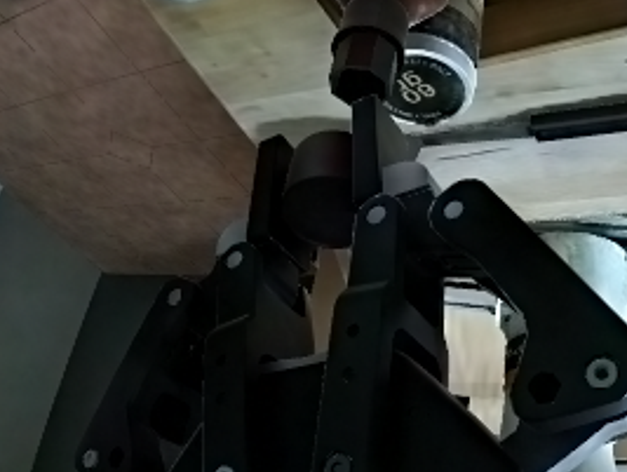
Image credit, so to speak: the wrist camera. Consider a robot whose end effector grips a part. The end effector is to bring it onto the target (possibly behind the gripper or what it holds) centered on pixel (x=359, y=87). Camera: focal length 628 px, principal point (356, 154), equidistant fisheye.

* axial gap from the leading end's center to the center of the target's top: 36.6 mm
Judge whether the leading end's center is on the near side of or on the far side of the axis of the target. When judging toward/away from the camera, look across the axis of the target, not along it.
near side
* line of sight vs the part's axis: 40.4°
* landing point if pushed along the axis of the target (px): (360, 74)
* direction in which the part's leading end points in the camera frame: [0.07, -0.63, 0.78]
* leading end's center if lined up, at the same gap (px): (337, 178)
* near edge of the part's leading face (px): (344, 130)
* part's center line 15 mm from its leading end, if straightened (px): (325, 211)
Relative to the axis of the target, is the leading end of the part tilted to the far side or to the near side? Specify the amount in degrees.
16.1° to the far side
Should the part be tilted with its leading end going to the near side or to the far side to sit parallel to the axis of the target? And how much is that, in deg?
16.1° to the near side
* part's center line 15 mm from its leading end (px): (331, 202)
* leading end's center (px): (337, 166)
